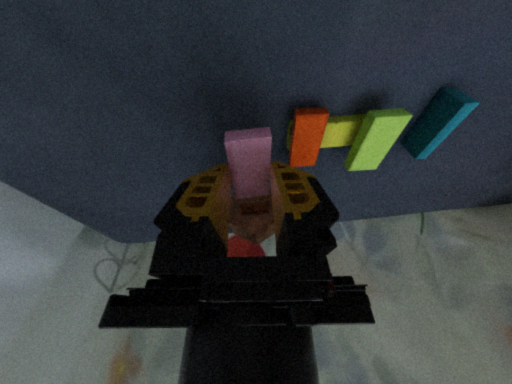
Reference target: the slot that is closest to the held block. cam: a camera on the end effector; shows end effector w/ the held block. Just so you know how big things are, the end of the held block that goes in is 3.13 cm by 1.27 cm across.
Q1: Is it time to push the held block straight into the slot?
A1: No. Roll the held block 5.2° clockwise, as seen from its rear end. Then guide it straight in.
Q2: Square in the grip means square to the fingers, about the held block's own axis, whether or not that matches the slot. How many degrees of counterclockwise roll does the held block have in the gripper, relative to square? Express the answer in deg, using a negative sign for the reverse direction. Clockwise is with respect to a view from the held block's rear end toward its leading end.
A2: 7.8
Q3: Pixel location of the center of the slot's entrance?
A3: x=254, y=208
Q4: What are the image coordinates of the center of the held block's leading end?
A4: x=252, y=192
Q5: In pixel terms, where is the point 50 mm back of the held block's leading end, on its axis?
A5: x=249, y=149
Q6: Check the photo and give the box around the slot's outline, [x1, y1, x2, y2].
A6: [238, 201, 270, 215]
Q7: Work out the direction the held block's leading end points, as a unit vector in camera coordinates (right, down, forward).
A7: [0.03, 0.61, 0.79]
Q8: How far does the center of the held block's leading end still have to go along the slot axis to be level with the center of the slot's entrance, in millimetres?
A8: 27 mm
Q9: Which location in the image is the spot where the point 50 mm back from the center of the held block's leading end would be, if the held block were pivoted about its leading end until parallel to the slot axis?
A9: x=246, y=150
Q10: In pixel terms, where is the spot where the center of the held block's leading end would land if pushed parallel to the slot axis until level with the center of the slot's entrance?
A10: x=253, y=207
